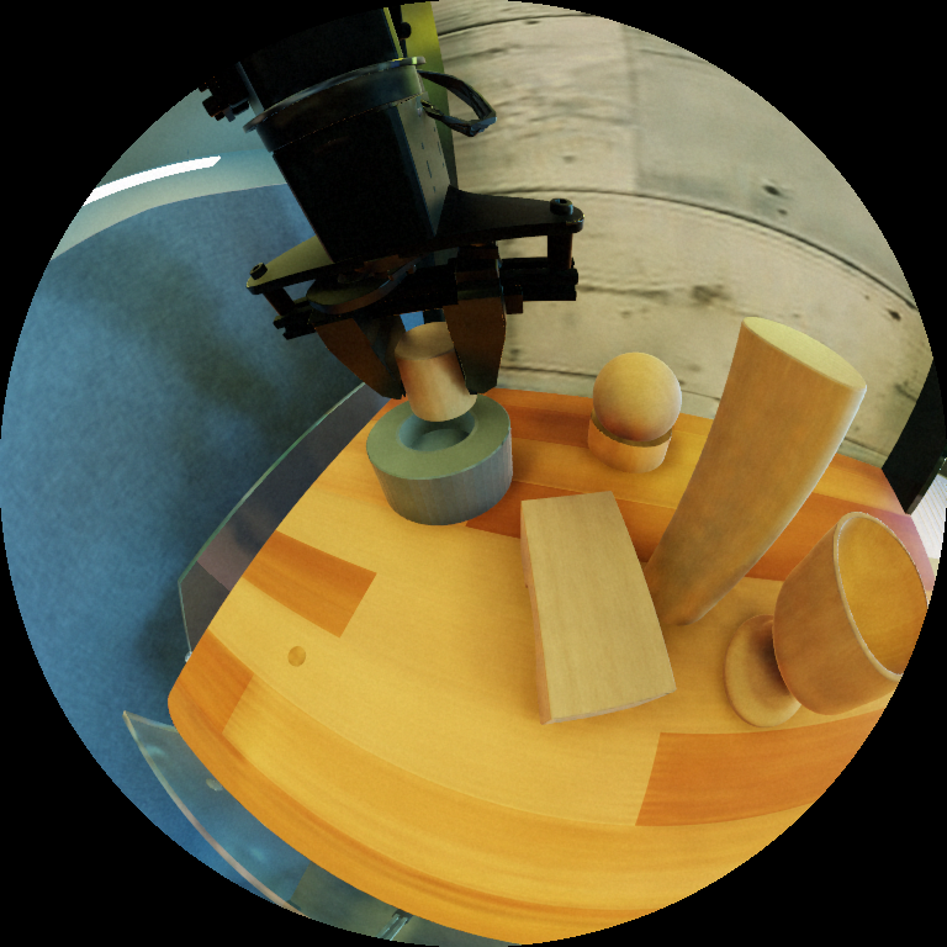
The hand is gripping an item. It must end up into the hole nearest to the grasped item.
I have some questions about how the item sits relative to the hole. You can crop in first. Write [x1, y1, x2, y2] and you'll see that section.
[330, 310, 500, 480]
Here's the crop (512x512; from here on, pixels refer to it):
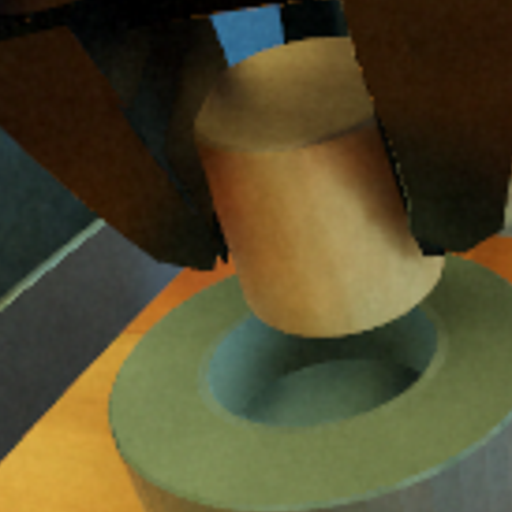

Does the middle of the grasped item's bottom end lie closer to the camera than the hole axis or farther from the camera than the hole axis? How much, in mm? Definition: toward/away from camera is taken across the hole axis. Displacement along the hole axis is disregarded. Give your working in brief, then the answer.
Leading end at (342,267), hole at (320,352)
Gap along the axis ≈ 7.5 mm
Pushed straight in, it lands at (351,311)
Its miss has a component of 33.6 px farther from the camera
Scale that way ≈ 3.81 px/mm
Offset = 33.6 / 3.81 = 8.8 mm
So: Farther, 8.8 mm

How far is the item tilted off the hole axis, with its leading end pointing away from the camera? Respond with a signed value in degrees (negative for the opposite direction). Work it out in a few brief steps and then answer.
Leading end at (342,267)
20 mm back along its center line: (313,150)
If it were straight, that would be at (318,138)
The difference has a component of 8.6 px closer to the camera
At about 2.83 px/mm, that's 8.6 / 2.83 = 3.0 mm
Its back end leans asin(3.0 / 20) = 9° that way, so its leading end points farther from the camera
So: 9

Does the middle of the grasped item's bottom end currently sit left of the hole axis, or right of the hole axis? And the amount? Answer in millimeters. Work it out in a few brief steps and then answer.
Leading end at (342,267), hole at (320,352)
Gap along the axis ≈ 7.5 mm
Pushed straight in, it lands at (351,311)
Its miss has a component of 38.4 px right
Scale that way ≈ 7.12 px/mm
Offset = 38.4 / 7.12 = 5.4 mm
So: Right, 5.4 mm

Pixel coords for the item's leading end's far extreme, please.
(329,211)

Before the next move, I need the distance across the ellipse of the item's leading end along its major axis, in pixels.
203 px

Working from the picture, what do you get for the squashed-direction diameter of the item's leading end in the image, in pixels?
123 px

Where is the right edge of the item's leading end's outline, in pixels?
(442,244)

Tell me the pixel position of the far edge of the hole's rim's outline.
(310,294)

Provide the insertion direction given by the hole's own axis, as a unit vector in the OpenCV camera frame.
[0.11, 0.72, 0.68]

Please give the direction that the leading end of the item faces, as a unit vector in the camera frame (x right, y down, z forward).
[0.13, 0.60, 0.79]
